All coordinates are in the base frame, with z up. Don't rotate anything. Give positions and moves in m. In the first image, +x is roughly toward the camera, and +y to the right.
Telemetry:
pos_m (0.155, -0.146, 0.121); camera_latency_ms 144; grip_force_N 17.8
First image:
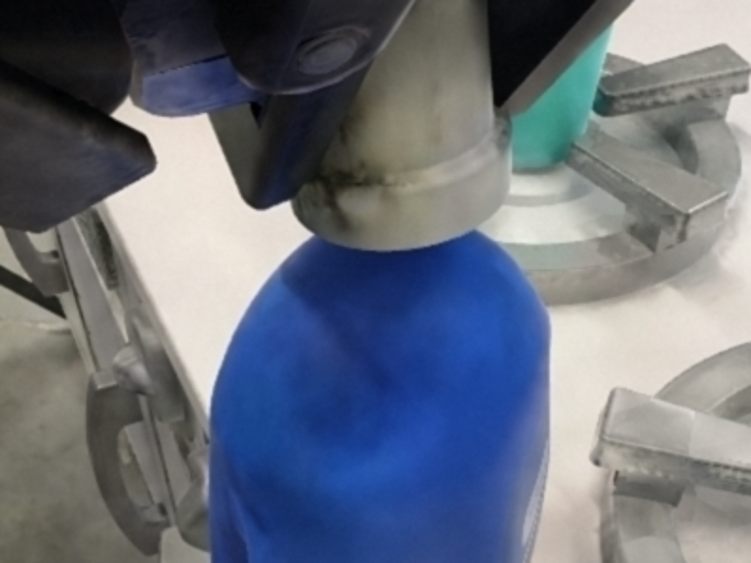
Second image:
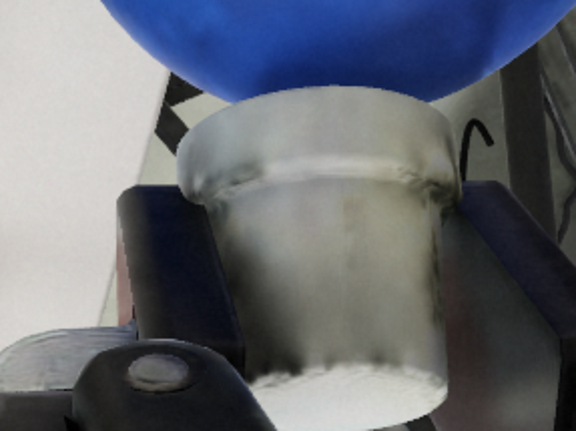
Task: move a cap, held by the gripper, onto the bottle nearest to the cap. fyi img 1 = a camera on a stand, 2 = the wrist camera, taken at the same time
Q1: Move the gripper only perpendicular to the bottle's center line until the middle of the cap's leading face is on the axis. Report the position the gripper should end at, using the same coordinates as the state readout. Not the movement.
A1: (0.161, -0.149, 0.121)
